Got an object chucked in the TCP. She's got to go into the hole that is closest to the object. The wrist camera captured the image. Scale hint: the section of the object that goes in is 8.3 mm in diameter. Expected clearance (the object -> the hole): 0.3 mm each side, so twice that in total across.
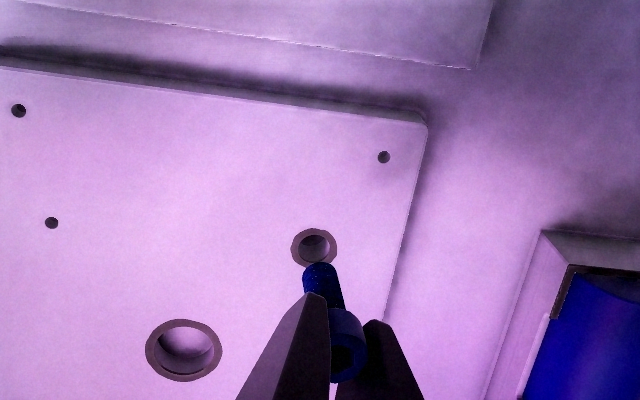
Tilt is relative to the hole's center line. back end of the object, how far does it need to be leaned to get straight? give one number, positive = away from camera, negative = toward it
-3°
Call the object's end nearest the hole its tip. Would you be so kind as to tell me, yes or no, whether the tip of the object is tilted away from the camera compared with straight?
No
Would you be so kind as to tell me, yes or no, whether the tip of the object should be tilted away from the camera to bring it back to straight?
Yes
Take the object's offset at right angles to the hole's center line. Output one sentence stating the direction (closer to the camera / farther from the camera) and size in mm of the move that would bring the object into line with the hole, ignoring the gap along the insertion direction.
Move it 9 mm farther from the camera.
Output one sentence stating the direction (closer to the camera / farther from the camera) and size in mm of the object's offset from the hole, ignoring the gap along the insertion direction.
The object is 9 mm closer to the camera.
